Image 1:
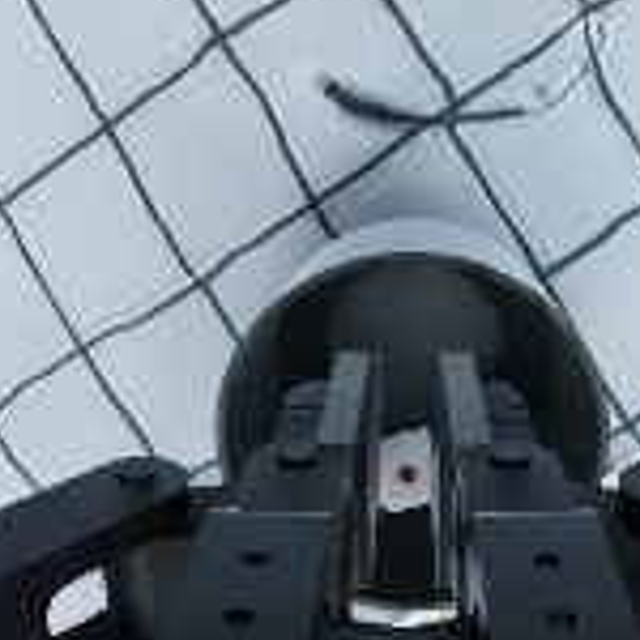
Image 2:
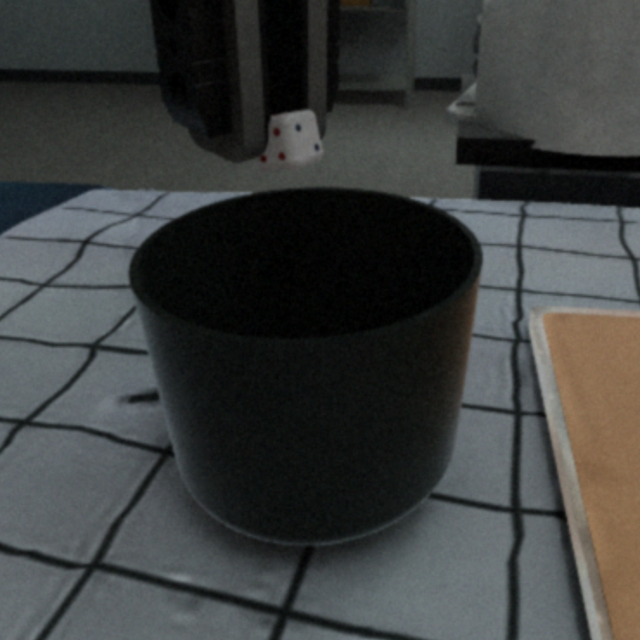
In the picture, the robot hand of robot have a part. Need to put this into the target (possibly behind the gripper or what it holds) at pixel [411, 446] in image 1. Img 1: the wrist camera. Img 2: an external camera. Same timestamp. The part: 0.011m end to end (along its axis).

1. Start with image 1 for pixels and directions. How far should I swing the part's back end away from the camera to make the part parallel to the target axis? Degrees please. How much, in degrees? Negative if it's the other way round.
+15
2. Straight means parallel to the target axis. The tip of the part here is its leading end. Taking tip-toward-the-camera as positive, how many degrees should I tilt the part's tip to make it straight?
15 degrees
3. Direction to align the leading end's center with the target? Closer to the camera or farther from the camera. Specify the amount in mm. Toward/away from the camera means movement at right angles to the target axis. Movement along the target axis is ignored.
Farther, 4.3 mm
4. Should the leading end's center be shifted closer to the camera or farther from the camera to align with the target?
Farther
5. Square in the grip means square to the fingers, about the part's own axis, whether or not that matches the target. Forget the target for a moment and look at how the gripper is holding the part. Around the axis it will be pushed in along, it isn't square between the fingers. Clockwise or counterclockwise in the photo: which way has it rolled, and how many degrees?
counterclockwise, 17 degrees
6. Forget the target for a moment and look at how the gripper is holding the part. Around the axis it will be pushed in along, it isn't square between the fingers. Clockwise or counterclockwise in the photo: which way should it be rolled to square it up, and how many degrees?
clockwise, 17 degrees
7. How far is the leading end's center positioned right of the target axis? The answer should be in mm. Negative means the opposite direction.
-0.5
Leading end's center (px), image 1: [408, 463]
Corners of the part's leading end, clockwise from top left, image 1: [367, 442], [430, 424], [448, 484], [386, 502]
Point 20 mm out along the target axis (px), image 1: [410, 492]
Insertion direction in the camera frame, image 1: [0.00, -0.13, 0.99]
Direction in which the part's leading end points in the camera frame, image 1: [-0.01, 0.13, 0.99]
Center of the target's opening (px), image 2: [310, 247]
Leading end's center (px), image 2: [292, 167]
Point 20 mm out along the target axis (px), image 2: [306, 160]
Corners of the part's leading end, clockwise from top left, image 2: [255, 174], [287, 164], [327, 159], [297, 170]
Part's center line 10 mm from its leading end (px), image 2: [281, 120]
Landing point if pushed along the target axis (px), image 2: [296, 241]
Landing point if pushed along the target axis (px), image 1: [409, 424]
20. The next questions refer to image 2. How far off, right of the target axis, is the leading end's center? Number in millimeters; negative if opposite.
-3.0
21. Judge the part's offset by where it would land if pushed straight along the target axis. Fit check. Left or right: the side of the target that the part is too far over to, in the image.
Left
